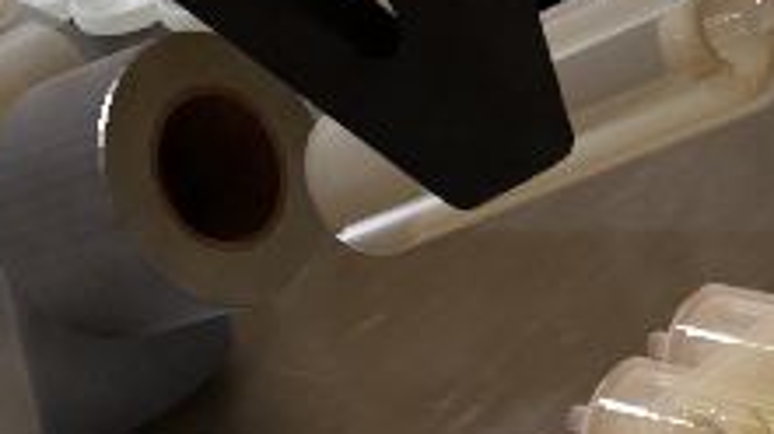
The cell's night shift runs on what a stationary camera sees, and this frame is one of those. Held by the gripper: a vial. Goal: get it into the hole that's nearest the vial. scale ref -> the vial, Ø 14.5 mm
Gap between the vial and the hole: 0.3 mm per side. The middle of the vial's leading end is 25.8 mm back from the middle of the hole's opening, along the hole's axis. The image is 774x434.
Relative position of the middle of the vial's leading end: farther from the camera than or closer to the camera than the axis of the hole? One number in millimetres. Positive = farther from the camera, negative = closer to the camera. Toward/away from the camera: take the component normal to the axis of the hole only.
-5.4

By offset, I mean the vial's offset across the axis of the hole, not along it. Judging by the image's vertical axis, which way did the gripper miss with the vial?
Down

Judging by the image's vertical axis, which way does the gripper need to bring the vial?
Up

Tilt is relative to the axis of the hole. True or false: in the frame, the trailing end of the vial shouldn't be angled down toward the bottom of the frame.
False

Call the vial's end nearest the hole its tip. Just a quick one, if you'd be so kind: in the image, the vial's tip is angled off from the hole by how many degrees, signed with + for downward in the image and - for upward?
+4°

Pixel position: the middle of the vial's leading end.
[366, 180]

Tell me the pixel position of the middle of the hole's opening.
[220, 167]

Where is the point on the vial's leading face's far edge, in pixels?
[421, 162]

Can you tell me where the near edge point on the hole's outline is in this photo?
[162, 185]

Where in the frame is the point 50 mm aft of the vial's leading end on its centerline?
[747, 18]

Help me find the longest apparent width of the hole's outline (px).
152 px

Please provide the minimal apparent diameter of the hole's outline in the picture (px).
117 px

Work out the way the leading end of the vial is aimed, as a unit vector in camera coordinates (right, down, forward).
[-0.69, 0.21, 0.69]

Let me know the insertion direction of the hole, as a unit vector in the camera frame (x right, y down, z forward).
[-0.72, 0.15, 0.67]

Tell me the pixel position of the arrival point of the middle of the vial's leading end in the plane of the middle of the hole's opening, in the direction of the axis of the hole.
[196, 232]

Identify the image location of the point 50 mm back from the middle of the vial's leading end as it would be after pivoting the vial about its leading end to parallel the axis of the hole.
[768, 57]
